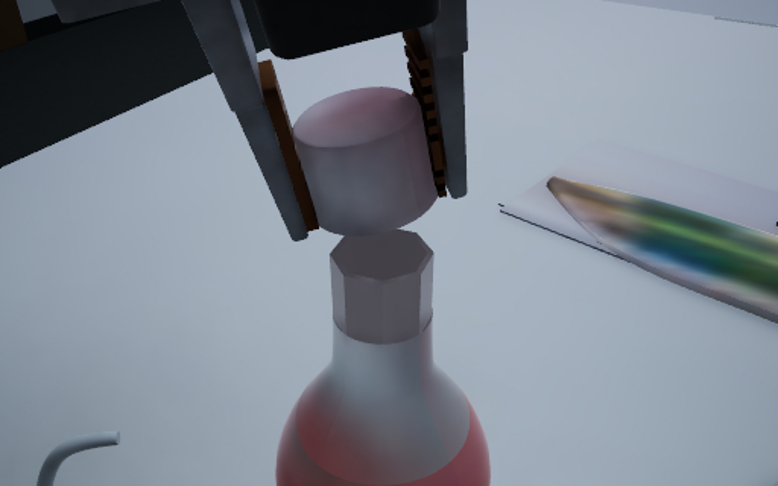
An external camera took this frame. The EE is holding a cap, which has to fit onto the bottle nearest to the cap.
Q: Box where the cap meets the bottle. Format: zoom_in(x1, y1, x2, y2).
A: zoom_in(240, 60, 490, 310)
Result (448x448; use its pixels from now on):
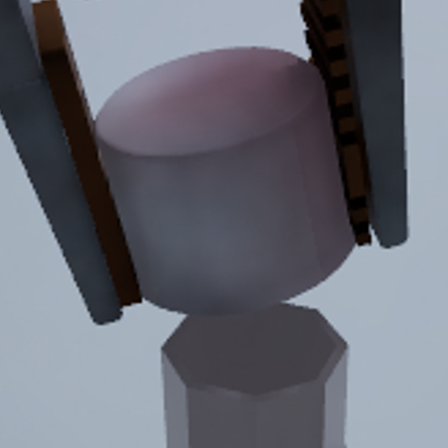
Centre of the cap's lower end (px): [241, 245]
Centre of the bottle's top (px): [255, 346]
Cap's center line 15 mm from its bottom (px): [218, 148]
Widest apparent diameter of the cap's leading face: 234 px
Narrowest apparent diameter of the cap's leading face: 123 px
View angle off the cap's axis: 58 deg
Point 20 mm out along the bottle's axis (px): [253, 211]
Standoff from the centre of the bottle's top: 8.4 mm
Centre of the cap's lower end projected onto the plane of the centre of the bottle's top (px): [242, 297]

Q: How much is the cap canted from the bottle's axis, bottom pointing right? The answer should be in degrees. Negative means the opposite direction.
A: 11

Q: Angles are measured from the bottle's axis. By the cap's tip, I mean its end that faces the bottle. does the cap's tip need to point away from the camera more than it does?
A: no

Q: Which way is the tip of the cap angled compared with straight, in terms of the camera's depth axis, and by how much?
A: Away from the camera, 2°

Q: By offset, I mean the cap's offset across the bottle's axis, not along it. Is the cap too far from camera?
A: Yes

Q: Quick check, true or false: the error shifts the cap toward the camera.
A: False
